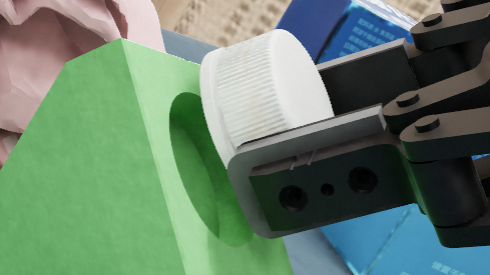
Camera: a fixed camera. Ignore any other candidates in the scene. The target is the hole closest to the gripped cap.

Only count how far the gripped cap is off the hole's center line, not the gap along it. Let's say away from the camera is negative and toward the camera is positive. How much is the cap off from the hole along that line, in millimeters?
-10.8 mm
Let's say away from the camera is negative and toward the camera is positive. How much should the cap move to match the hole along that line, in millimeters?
+10.8 mm
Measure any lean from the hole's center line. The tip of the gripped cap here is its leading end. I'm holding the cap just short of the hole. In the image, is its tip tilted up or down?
Up
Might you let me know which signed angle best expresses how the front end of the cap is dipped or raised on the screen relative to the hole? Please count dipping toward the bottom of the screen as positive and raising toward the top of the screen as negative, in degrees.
-2°
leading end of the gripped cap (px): (238, 125)
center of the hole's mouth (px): (214, 169)
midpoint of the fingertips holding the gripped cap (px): (286, 149)
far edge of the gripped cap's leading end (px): (263, 115)
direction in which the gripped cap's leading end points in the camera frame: [-0.86, 0.32, 0.39]
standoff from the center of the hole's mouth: 5.6 mm
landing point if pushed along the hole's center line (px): (218, 133)
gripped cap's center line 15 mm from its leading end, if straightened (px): (292, 102)
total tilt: 2°
